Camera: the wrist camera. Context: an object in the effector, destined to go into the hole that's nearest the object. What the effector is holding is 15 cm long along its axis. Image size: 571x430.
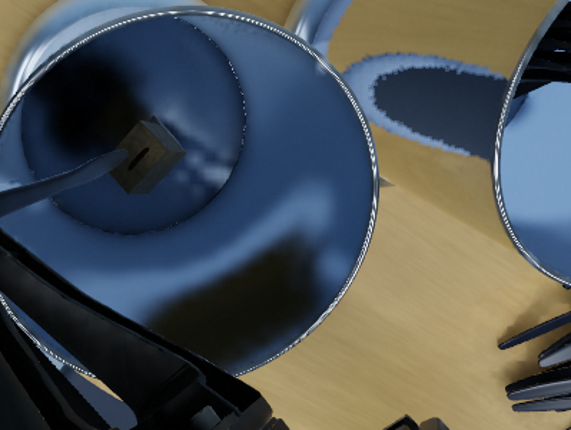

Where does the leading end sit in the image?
(123, 158)
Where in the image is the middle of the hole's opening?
(138, 158)
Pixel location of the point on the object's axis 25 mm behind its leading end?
(103, 165)
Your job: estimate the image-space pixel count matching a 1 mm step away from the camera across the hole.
2.0
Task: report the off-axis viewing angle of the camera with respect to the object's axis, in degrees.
20
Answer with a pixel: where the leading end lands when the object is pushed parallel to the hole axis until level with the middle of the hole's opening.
(141, 159)
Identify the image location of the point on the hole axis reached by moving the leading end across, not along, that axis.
(119, 157)
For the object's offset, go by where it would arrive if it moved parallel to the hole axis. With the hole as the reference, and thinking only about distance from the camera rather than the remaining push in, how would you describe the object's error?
Closer to the camera than the target
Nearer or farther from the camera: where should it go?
farther
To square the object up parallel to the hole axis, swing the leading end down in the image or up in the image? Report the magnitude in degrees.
8° down
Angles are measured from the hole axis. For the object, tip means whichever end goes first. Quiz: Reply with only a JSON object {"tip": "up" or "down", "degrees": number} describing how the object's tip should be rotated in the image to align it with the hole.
{"tip": "down", "degrees": 8}
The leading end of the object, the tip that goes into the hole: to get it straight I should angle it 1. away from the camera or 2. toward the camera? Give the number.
2
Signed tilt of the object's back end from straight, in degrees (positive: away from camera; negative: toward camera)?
-8°
